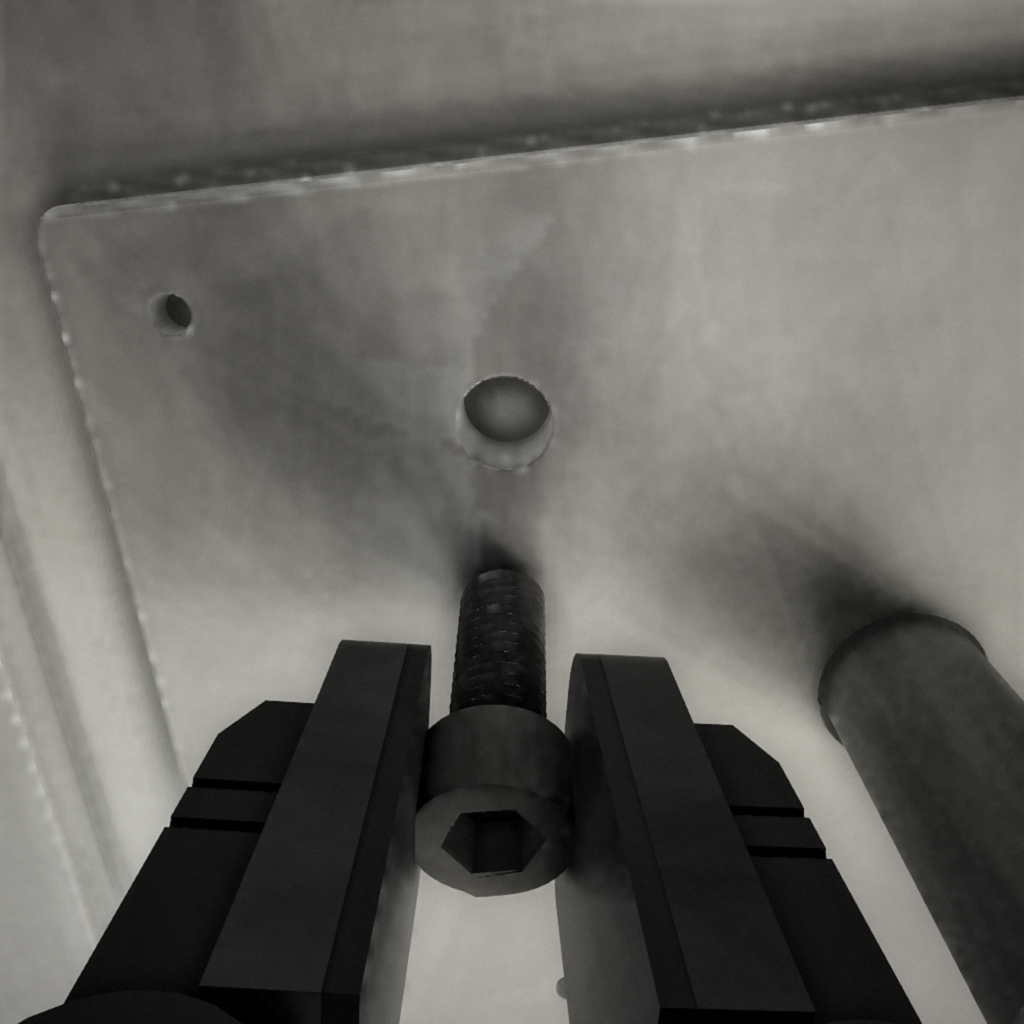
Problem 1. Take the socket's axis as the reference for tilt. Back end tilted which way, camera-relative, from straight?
Away from the camera.
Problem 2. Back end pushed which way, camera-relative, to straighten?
Toward the camera.
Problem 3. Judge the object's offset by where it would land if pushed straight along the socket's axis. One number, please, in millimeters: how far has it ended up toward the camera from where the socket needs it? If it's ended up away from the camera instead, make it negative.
-17 mm
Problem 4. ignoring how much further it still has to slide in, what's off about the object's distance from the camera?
it's too far
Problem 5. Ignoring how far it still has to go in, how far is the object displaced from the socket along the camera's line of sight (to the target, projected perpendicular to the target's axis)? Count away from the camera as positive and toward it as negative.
+17 mm
